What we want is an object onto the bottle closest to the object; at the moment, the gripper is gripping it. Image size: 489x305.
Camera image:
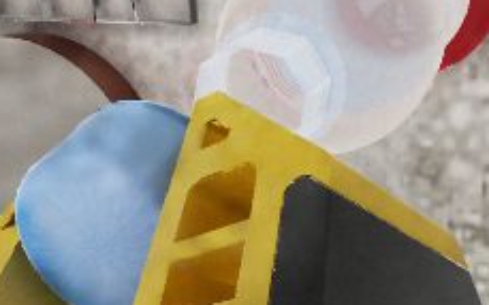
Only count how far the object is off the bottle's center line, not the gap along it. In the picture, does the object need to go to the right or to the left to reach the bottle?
It needs to go to the right.

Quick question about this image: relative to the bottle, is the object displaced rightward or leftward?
It's displaced leftward.

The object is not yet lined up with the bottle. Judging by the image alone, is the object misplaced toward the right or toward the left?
Toward the left

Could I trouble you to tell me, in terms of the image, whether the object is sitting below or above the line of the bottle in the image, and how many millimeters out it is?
Below, 5.7 mm

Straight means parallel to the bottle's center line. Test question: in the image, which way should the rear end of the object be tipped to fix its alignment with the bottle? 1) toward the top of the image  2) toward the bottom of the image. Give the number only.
1

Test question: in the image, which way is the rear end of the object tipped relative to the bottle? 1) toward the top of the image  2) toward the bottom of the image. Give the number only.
2

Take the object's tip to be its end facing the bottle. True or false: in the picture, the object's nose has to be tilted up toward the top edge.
False
